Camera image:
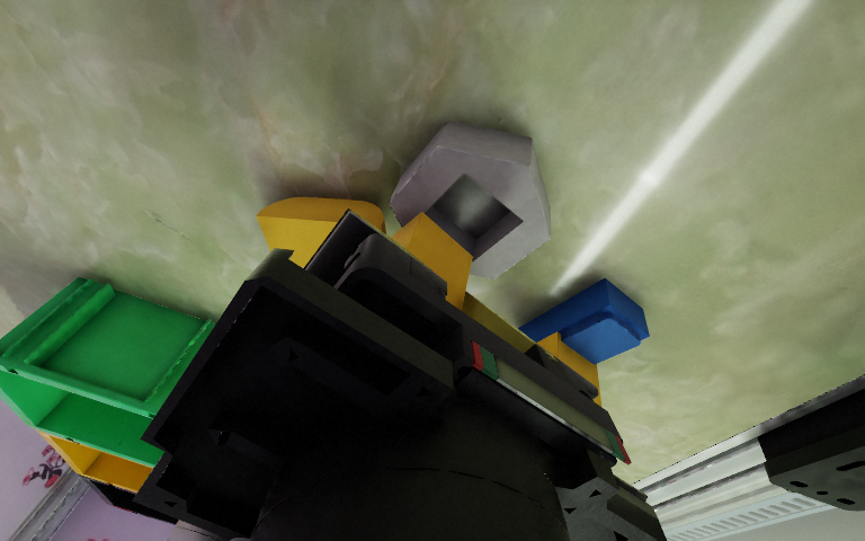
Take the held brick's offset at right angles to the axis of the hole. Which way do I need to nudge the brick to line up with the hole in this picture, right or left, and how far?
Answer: Right, 15 mm
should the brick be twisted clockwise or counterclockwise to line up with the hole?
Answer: counterclockwise
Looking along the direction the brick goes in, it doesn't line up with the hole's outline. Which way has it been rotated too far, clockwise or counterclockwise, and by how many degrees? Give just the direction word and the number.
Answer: clockwise 5
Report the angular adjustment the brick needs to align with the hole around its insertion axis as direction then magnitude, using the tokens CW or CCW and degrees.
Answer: CCW 5
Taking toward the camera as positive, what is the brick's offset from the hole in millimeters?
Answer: -21 mm
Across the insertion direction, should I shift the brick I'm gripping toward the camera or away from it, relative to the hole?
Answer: I should shift it toward the camera.
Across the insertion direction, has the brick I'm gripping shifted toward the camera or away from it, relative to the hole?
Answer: It has shifted away from the camera.
